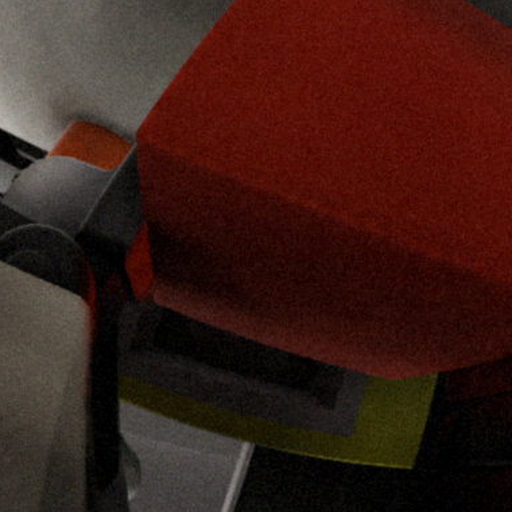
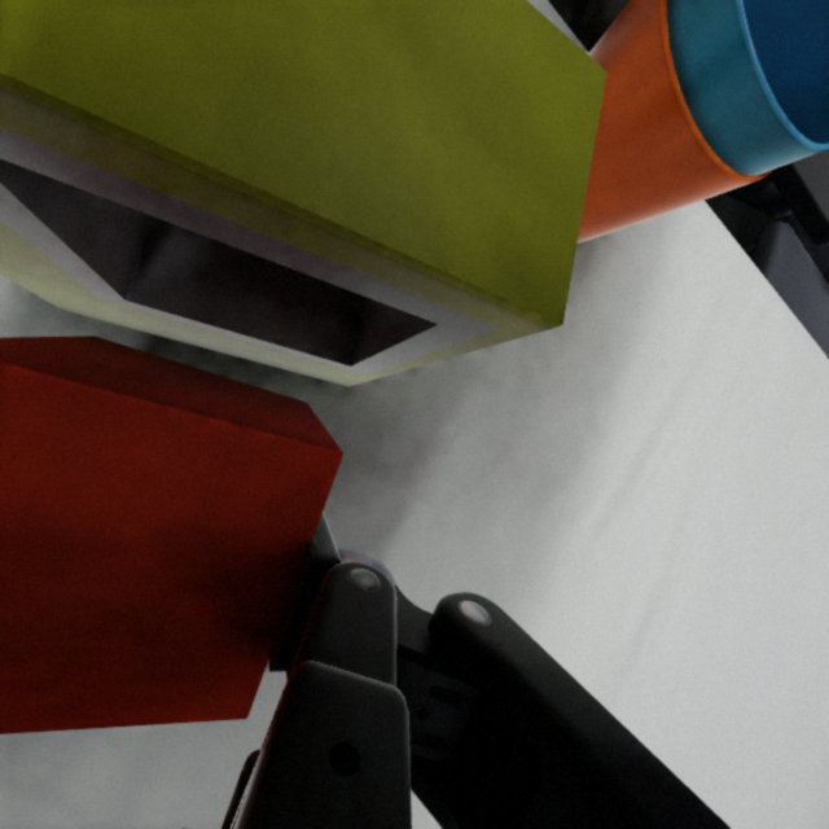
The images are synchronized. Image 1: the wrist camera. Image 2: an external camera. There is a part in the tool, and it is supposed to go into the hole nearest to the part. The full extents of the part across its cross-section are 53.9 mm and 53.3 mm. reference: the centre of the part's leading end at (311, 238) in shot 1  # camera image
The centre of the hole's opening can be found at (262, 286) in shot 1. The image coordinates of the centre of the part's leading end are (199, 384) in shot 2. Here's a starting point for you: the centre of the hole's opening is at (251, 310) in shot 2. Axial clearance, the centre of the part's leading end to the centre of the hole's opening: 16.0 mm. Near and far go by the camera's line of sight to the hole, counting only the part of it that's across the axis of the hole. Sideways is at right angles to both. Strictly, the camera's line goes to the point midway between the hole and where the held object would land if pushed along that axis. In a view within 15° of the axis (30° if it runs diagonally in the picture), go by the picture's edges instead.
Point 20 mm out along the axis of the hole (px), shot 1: (271, 276)
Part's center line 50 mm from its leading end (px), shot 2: (127, 597)

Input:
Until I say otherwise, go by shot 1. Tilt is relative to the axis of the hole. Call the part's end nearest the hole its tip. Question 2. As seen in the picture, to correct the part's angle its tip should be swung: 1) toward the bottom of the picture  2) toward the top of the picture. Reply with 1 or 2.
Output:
2

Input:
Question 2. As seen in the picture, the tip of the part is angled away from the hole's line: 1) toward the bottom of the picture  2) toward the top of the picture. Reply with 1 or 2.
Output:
1
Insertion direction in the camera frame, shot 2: [0.21, -0.97, 0.10]
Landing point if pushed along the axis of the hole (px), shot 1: (298, 252)
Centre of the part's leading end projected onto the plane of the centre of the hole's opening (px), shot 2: (218, 313)

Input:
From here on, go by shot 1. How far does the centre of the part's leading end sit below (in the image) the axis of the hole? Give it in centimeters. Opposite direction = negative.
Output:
-0.9

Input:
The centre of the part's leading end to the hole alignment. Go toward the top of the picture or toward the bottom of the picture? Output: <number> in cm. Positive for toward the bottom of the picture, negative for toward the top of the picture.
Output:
+0.9
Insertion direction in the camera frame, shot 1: [-0.16, 0.37, 0.92]
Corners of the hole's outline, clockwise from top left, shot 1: (198, 163), (379, 222), (334, 410), (129, 349)

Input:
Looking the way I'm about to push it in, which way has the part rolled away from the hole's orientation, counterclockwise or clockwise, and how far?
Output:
Clockwise, 2°.

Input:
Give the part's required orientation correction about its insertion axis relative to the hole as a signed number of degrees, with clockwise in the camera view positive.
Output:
-2°
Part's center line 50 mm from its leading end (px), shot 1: (433, 88)
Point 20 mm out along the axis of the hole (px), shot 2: (225, 409)

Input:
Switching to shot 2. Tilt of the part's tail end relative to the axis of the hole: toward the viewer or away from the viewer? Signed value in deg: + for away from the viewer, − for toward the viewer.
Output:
+12

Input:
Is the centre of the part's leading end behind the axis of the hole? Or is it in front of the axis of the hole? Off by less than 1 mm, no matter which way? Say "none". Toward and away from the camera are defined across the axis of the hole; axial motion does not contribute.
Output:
Behind
